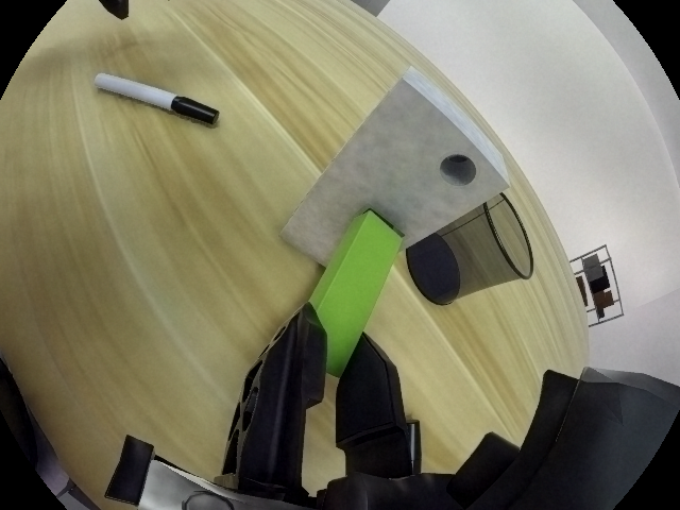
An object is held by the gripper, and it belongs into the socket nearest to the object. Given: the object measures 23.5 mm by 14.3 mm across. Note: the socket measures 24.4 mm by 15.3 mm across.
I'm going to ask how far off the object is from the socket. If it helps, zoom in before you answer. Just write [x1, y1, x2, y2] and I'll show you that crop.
[280, 150, 470, 340]
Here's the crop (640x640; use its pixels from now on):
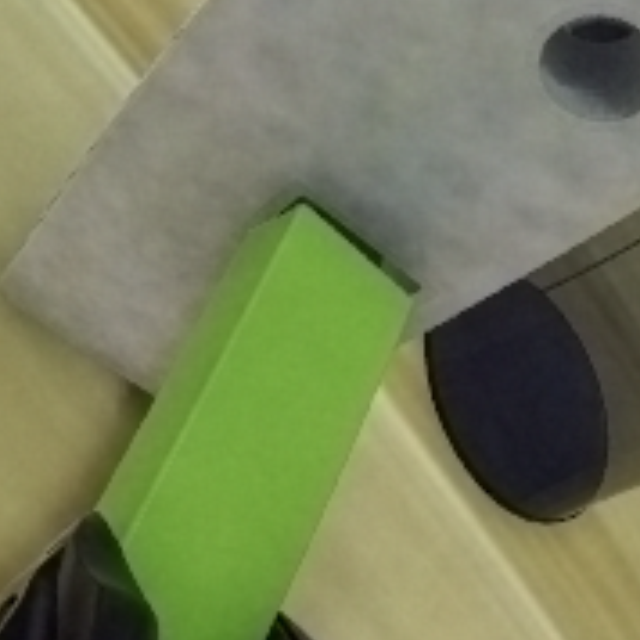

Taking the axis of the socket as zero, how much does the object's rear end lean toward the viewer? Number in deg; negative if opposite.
-10

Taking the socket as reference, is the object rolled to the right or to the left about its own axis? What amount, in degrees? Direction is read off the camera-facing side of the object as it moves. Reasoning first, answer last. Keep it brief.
Across its leading end, its midline runs from (275, 214) to (384, 309)
Matched to the socket, that would run from (270, 217) to (389, 307)
So it's rolled about 6° to the right
=> Right, 6°

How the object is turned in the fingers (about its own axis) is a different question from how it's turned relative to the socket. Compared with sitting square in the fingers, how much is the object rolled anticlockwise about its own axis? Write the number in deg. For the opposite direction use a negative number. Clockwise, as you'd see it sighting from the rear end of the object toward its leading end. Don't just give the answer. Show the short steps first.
Across its leading end, its midline runs from (275, 214) to (384, 309)
Square in the fingers, that would run from (273, 215) to (386, 309)
So it's rolled about 2° clockwise
=> -2

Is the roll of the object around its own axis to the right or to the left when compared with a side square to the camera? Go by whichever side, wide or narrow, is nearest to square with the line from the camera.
Right

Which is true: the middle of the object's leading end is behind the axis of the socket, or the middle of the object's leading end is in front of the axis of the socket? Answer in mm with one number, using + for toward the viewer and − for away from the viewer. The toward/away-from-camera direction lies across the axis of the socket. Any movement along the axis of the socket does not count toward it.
4.7

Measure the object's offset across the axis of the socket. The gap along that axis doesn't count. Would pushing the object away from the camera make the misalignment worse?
No
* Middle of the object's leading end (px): (332, 263)
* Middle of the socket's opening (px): (334, 263)
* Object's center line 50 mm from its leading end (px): (184, 563)
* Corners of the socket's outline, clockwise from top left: (247, 241), (302, 194), (423, 287), (362, 325)
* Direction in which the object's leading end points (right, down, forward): [0.43, -0.81, 0.40]
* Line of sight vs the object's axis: 57°
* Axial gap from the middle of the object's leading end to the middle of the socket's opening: 4.5 mm
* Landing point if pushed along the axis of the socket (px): (339, 243)
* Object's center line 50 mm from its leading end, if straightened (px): (223, 559)
